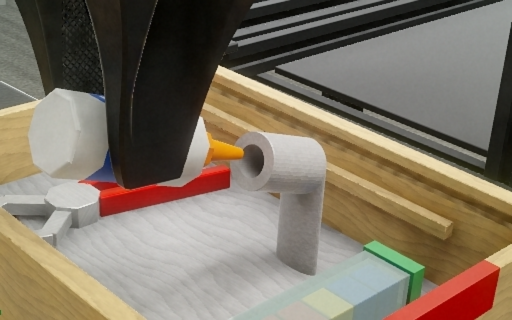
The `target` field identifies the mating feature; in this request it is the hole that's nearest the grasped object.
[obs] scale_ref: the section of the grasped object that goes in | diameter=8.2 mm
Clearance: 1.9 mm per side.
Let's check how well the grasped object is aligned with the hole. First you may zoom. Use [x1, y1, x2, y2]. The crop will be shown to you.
[170, 110, 270, 210]
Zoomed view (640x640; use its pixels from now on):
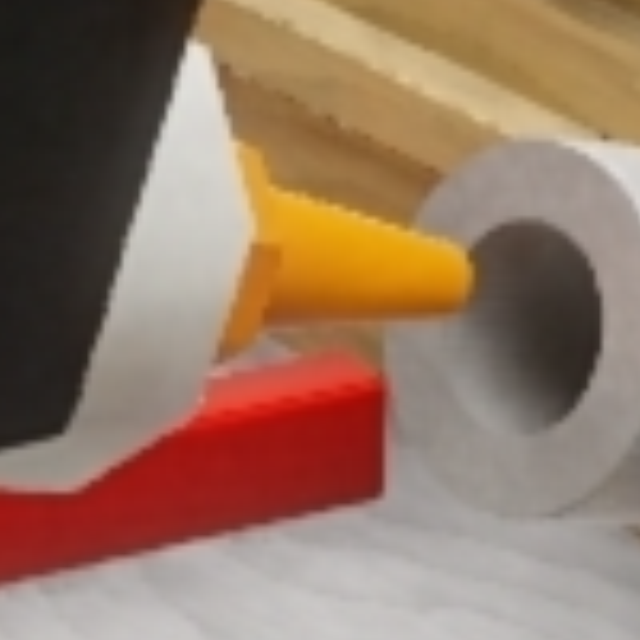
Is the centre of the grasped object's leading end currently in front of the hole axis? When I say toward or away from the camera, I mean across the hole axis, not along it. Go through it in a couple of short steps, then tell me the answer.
Leading end at (447, 281), hole at (521, 327)
Gap along the axis ≈ 3.4 mm
Pushed straight in, it lands at (490, 285)
Its miss has a component of 34.7 px away from the viewer
Scale that way ≈ 13.4 px/mm
Offset = 34.7 / 13.4 = 2.6 mm
Answer: No
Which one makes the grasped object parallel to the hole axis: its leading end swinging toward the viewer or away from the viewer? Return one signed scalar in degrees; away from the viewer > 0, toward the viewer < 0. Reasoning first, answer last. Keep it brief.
Leading end at (447, 281)
20 mm back along its center line: (180, 251)
If it were straight, that would be at (185, 257)
The difference has a component of 4.9 px away from the viewer
At about 13.4 px/mm, that's 4.9 / 13.4 = 0.4 mm
Its tail end leans asin(0.4 / 20) = 1° that way, so its leading end points toward the viewer
Answer: 1
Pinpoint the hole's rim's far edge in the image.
(441, 320)
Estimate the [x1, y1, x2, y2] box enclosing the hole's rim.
[441, 218, 603, 437]
